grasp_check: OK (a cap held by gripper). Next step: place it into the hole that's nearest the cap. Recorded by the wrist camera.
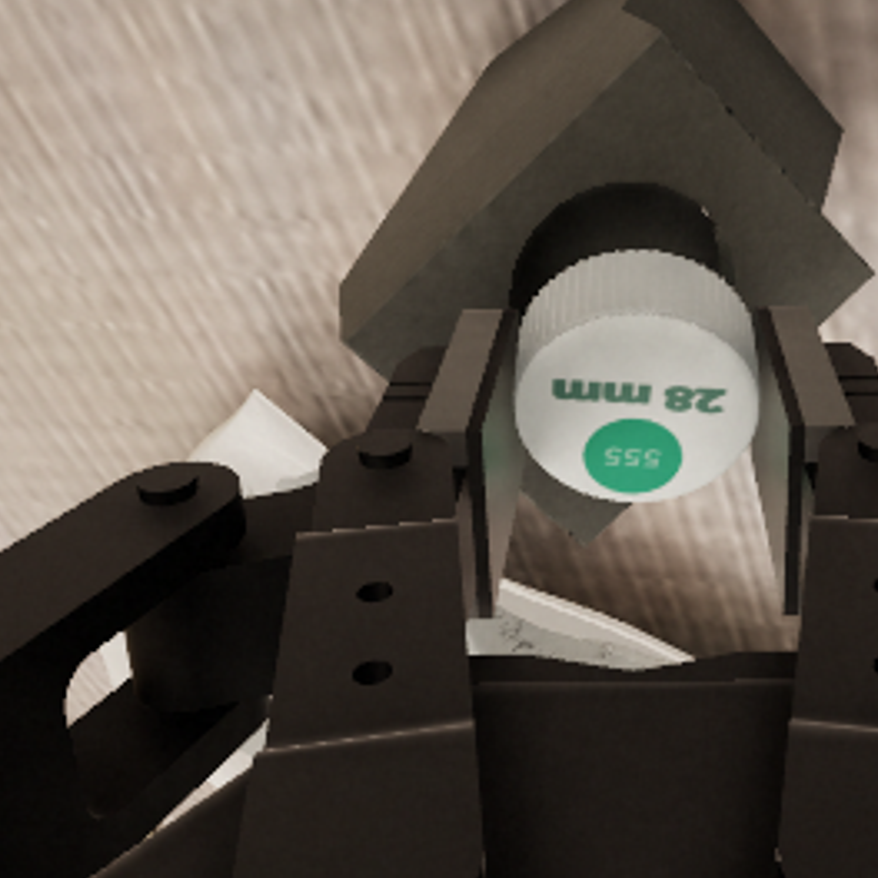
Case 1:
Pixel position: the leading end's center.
(636, 349)
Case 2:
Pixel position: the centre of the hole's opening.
(624, 294)
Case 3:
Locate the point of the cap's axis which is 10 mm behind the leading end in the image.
(637, 397)
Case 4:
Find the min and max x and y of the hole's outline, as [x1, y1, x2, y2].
[510, 181, 734, 400]
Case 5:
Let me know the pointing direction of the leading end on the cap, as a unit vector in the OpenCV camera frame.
[-0.02, -0.56, 0.83]
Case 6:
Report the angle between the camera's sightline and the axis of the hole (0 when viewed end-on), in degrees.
23
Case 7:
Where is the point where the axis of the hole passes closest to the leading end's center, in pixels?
(650, 331)
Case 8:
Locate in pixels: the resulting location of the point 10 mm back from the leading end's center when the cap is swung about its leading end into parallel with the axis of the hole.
(655, 378)
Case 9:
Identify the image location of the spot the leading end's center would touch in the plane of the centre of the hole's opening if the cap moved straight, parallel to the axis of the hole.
(612, 310)
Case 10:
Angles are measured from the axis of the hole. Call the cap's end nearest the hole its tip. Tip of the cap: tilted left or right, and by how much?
Right by 12°
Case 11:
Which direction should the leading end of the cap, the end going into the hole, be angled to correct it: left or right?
left
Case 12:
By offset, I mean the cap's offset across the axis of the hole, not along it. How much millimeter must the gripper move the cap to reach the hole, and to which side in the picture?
2 mm to the right
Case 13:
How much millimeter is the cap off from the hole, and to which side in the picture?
2 mm to the left
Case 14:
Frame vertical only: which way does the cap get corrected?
Toward the top
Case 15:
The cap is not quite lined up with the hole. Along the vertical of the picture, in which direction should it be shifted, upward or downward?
Upward
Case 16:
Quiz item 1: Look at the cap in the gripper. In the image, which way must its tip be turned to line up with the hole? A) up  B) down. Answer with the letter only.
B
